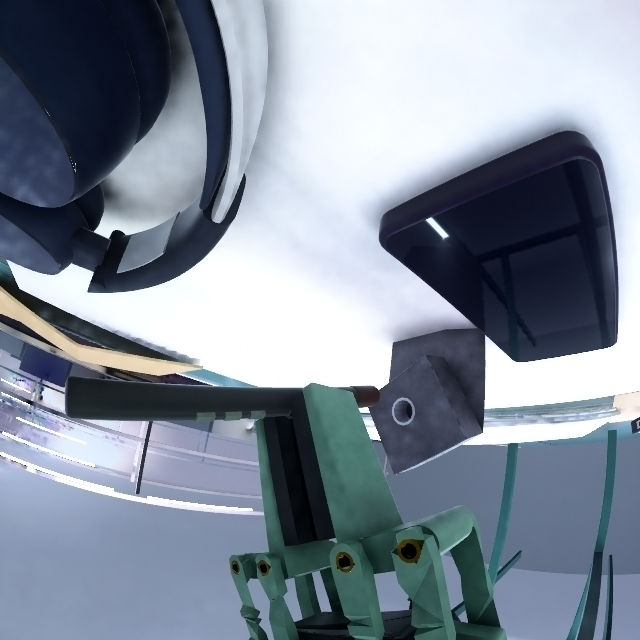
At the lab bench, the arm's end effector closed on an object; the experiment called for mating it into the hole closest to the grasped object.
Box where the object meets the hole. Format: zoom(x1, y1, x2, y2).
zoom(330, 350, 440, 460)
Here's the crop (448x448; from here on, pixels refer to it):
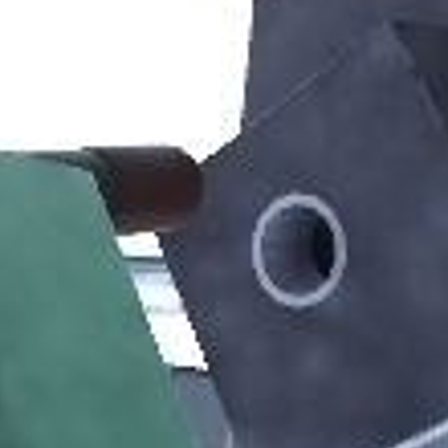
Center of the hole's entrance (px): (297, 250)
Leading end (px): (171, 186)
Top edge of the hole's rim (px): (295, 203)
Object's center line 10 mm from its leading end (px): (129, 190)
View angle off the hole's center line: 36°
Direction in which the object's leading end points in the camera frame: [0.65, 0.15, 0.74]
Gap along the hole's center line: 27.0 mm
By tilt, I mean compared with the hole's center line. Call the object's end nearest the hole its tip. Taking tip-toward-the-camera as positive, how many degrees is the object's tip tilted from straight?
-10 degrees
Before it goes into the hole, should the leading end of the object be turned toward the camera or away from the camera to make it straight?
toward
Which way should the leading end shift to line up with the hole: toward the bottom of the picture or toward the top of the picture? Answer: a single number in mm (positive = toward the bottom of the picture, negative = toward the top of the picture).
+9.6
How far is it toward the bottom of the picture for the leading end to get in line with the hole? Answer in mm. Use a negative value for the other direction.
+9.6
